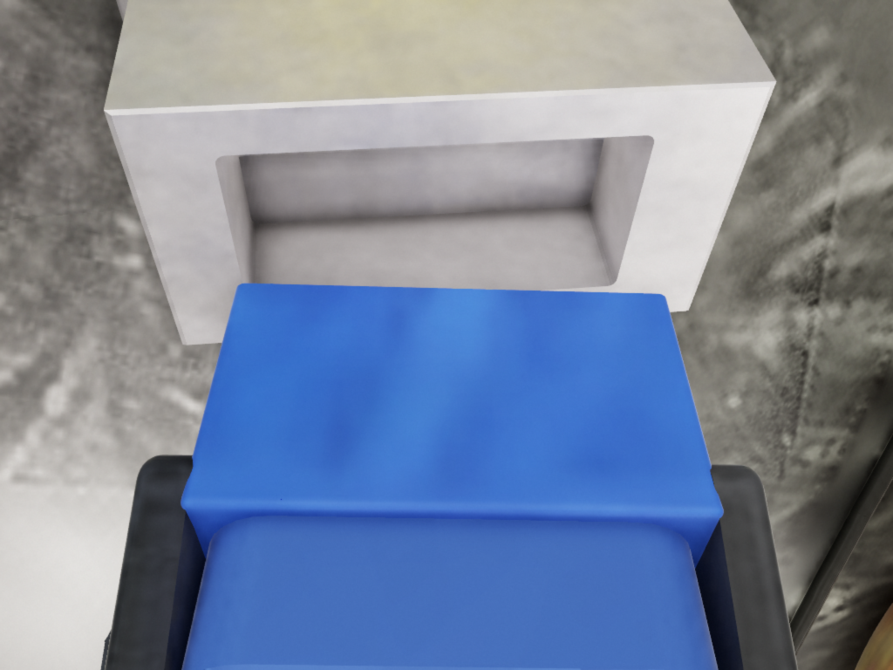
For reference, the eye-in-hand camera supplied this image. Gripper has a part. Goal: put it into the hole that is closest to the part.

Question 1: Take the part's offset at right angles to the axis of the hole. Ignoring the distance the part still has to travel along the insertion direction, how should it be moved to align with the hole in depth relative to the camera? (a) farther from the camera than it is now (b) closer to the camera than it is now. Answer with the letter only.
b
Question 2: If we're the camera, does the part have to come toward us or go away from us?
toward us
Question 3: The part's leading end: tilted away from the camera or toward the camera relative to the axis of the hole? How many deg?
7° away
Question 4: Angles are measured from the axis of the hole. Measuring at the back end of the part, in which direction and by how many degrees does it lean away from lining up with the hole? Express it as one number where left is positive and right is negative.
+6°
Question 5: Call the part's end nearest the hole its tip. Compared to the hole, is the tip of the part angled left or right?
Right.
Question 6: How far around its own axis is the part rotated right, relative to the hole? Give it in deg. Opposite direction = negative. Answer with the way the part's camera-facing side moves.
1
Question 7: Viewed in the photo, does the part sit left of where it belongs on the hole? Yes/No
Yes
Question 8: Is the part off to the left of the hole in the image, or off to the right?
It's off to the left.
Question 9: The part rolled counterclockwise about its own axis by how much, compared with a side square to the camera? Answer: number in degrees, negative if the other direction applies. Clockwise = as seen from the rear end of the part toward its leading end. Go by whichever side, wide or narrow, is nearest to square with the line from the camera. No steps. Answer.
-2
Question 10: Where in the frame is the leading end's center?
(448, 361)
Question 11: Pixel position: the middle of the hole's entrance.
(437, 228)
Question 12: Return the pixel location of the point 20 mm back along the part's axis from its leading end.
(449, 464)
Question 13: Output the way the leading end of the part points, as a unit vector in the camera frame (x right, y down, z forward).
[0.00, -0.70, 0.71]
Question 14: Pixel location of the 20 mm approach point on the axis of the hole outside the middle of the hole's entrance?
(452, 323)
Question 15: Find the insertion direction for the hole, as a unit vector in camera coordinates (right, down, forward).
[-0.11, -0.77, 0.62]
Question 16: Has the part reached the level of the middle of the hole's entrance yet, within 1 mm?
no
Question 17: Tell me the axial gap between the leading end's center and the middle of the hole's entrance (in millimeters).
18.7
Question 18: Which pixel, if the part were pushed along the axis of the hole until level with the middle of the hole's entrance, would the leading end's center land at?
(436, 275)
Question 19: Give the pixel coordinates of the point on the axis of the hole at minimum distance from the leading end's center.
(451, 316)
